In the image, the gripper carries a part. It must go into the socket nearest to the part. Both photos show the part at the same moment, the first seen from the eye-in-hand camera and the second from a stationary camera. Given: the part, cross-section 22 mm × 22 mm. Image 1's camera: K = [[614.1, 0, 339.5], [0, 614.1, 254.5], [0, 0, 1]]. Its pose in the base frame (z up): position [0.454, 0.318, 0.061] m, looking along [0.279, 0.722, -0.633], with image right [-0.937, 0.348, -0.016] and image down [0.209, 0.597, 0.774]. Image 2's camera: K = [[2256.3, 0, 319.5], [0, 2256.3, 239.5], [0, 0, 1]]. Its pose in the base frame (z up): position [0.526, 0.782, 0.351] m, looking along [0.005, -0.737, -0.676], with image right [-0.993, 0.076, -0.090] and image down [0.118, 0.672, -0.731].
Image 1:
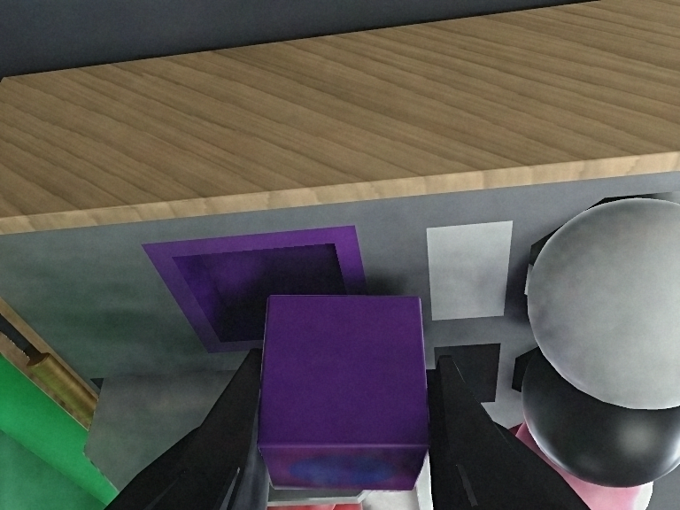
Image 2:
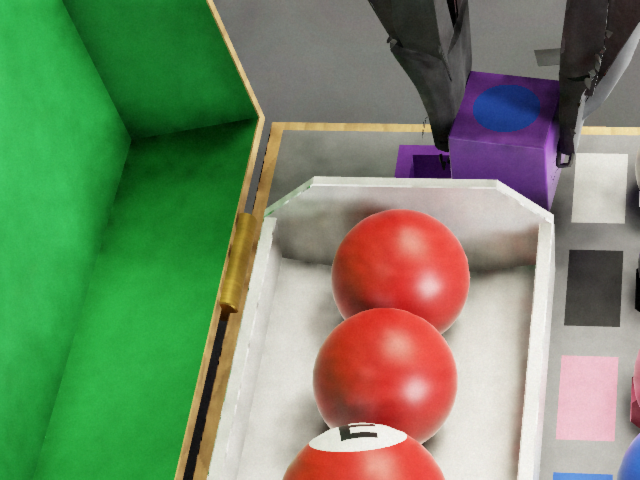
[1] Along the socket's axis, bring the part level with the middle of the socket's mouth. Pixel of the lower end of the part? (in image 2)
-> (511, 196)
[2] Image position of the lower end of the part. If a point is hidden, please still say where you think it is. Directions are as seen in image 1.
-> (343, 328)
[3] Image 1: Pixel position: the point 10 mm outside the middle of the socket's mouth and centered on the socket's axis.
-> (266, 350)
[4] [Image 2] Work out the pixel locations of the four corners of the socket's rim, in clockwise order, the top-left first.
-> (413, 153), (520, 156), (511, 229), (400, 225)
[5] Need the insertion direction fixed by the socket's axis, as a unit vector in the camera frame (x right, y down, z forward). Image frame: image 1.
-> [0.02, -0.77, 0.63]
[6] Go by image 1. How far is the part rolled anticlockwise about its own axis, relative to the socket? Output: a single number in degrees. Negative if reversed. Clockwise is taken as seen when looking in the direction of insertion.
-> -7
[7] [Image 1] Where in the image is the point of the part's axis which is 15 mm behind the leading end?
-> (343, 421)
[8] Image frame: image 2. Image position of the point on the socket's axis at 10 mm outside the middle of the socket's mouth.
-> (459, 158)
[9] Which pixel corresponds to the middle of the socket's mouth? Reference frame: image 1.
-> (271, 297)
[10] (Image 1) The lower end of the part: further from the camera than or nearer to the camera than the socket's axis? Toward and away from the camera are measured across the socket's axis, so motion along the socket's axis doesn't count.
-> Nearer
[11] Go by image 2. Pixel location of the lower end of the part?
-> (511, 176)
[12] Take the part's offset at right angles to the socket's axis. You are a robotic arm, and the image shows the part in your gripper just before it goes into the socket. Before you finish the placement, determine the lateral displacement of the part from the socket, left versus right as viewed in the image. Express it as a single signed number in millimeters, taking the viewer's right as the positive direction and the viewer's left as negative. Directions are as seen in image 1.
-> +11.9 mm
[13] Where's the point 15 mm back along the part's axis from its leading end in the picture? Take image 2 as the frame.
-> (508, 130)
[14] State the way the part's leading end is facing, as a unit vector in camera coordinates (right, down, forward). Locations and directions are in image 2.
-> [0.11, 0.67, 0.73]
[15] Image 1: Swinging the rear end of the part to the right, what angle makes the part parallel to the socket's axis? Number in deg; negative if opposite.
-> -1
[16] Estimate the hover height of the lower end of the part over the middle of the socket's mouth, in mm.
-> 6.0
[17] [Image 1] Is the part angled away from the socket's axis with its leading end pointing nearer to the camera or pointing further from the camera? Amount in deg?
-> 5 deg nearer
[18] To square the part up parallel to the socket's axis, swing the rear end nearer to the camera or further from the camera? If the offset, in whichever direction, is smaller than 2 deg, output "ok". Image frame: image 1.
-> Nearer
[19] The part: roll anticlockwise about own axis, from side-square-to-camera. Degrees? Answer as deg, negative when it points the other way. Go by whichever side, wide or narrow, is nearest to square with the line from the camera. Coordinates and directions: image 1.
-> 0
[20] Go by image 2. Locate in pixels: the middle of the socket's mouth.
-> (461, 190)
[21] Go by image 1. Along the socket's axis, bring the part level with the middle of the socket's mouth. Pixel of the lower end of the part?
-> (344, 297)
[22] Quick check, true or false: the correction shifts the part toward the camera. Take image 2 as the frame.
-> False
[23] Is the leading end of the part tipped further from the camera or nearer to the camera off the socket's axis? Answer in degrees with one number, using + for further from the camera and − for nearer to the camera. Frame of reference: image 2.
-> 5
